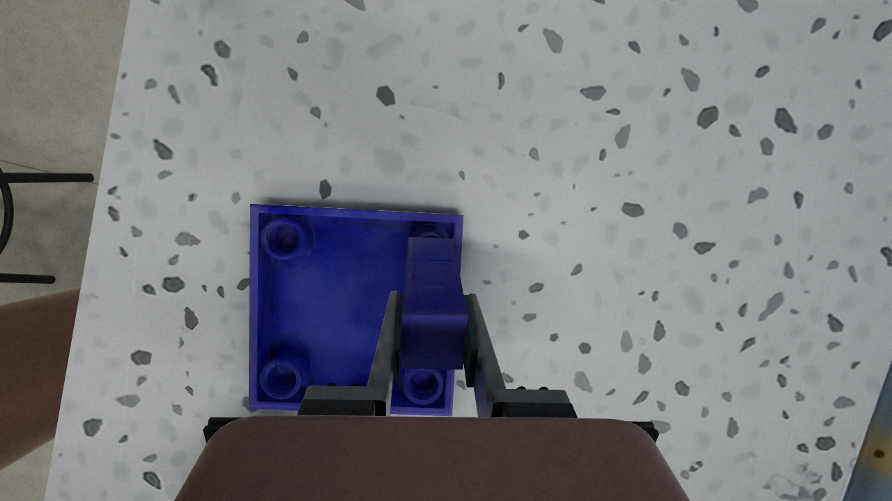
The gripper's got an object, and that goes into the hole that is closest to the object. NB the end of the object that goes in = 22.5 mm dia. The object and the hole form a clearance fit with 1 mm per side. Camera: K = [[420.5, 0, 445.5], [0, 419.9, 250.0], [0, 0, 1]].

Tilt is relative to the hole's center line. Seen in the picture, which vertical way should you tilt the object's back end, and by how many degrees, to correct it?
Up, 17°
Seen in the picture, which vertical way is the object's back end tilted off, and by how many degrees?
Down, 17°
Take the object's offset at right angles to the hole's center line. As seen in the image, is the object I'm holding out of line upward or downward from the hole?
upward
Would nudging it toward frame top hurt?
Yes
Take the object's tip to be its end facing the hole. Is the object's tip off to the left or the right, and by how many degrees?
The left, 2°
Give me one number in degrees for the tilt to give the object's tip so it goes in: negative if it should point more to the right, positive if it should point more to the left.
-2°
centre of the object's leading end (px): (429, 244)
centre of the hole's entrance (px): (429, 245)
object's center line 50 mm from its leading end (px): (430, 273)
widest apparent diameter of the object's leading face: 28 px
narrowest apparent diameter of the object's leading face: 26 px
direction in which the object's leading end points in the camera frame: [-0.05, -0.38, 0.92]
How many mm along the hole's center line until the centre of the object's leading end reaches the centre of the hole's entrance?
Unclear when looking along the axis: roughly 1 to 34 mm. A look from the side would settle it.
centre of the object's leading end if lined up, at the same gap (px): (429, 247)
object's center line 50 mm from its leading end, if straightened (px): (427, 251)
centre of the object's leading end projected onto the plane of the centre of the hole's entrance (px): (429, 242)
